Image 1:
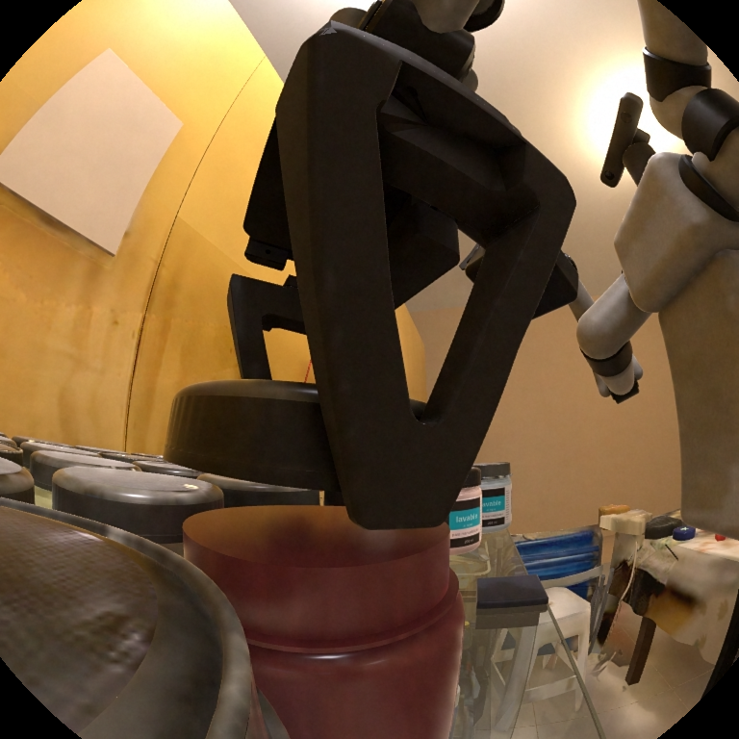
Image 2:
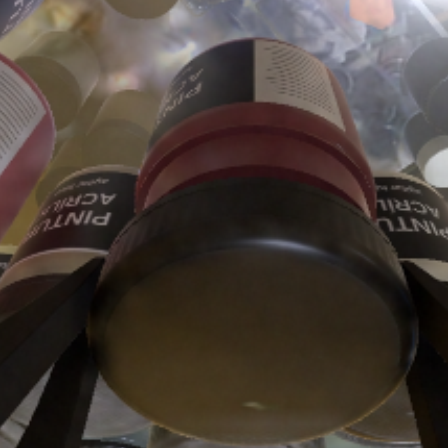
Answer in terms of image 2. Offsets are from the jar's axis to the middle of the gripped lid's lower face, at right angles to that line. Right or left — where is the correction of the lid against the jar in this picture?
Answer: Right
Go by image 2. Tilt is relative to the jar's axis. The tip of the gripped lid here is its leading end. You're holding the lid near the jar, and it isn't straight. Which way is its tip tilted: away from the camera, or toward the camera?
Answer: away
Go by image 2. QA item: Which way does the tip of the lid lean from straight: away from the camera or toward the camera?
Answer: The tip leans 4° away from the camera.
